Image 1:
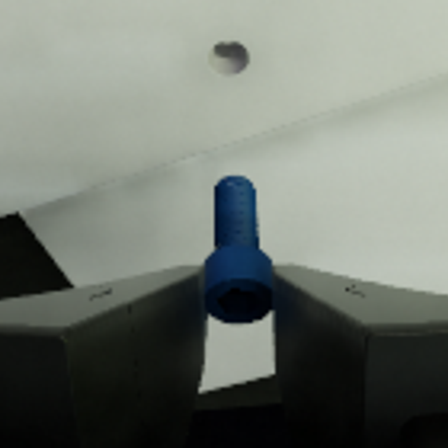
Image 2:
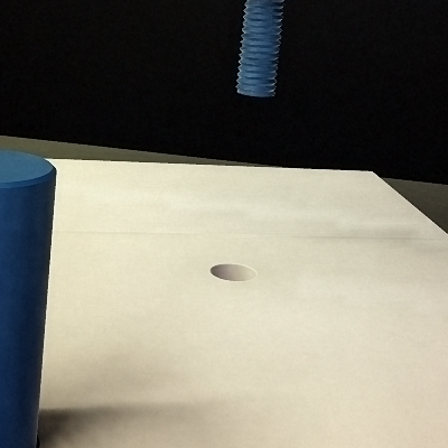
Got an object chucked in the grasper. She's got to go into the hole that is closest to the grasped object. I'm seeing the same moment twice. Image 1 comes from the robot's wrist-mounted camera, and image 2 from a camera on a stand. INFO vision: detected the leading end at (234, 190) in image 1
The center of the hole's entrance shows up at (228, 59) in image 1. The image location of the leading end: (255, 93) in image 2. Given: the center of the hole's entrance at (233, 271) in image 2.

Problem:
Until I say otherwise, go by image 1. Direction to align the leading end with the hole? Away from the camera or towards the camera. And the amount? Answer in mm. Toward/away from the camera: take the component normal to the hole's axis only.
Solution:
8 mm towards

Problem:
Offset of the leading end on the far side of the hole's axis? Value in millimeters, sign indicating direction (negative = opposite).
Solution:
8

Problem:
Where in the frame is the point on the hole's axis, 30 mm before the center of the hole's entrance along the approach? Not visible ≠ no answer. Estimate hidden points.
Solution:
(232, 143)

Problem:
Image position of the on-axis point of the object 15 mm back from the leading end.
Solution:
(237, 246)

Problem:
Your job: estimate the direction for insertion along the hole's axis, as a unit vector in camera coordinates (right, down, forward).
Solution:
[-0.08, -0.58, 0.81]

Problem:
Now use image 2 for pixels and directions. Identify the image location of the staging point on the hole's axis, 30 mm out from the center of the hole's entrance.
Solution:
(248, 123)

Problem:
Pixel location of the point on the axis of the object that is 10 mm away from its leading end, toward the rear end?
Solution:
(260, 44)

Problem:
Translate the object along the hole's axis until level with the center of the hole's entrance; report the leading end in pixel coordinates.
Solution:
(239, 257)

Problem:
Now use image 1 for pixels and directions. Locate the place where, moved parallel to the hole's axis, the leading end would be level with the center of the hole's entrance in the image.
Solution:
(230, 88)
